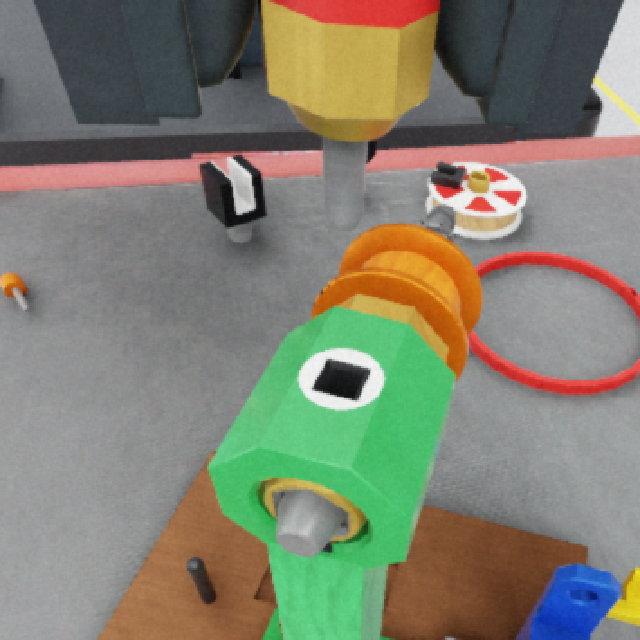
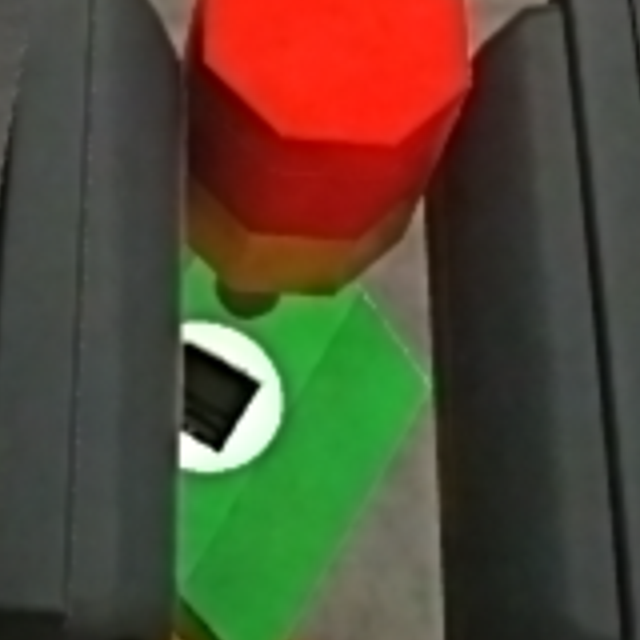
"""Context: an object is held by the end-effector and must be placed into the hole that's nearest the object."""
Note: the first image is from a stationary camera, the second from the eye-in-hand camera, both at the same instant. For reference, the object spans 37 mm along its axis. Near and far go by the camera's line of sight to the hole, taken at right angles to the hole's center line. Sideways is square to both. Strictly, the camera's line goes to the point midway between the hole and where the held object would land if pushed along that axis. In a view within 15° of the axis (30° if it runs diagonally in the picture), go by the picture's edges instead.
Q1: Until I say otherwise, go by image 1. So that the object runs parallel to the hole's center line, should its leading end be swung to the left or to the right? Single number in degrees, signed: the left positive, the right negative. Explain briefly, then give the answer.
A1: Leading end at (343, 224)
20 mm back along its center line: (346, 49)
If it were straight, that would be at (341, 46)
The difference has a component of 4.9 px to the right
At about 10.21 px/mm, that's 4.9 / 10.21 = 0.5 mm
Its back end leans asin(0.5 / 20) = 1° that way, so its leading end points to the left
Answer: -1
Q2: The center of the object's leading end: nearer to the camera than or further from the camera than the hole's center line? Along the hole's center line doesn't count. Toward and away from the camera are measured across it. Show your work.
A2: Image 1: leading end at (343, 224), hole at (341, 378)
Image 2: leading end at (244, 298), hole at (203, 395)
Let g be the gap along the axis, d the offset away from image 1's camera, and s the offset to the right in image 1
s ≈ 0.5 mm
In image 1 it looks 19.2 mm out along the axis: 0.69 g + 0.73 d = 19.2
In image 2 it looks 7.6 mm out along the axis: 0.4 g - 0.9 d - 0.17 s = 7.6
Solving: g = 25.1 mm, d = 2.6 mm
Answer: further
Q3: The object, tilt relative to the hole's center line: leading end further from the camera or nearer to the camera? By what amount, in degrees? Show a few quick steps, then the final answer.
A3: Leading end at (343, 224)
20 mm back along its center line: (346, 49)
If it were straight, that would be at (341, 46)
The difference has a component of 2.1 px nearer to the camera
At about 3.97 px/mm, that's 2.1 / 3.97 = 0.5 mm
Its back end leans asin(0.5 / 20) = 1° that way, so its leading end points further from the camera
Answer: 1 degree further
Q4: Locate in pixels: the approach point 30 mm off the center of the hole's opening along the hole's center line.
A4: (339, 199)
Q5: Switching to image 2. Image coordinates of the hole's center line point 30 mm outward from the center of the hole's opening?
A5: (268, 237)
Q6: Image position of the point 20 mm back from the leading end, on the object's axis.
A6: (290, 164)
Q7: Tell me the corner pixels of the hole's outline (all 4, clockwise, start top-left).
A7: (188, 343), (258, 384), (218, 448), (147, 406)
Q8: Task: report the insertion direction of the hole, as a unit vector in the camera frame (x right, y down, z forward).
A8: [-0.12, 0.49, 0.86]
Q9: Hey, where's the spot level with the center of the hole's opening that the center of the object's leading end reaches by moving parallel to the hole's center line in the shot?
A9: (191, 424)
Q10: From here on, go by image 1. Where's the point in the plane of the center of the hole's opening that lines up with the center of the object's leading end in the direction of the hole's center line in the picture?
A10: (344, 365)
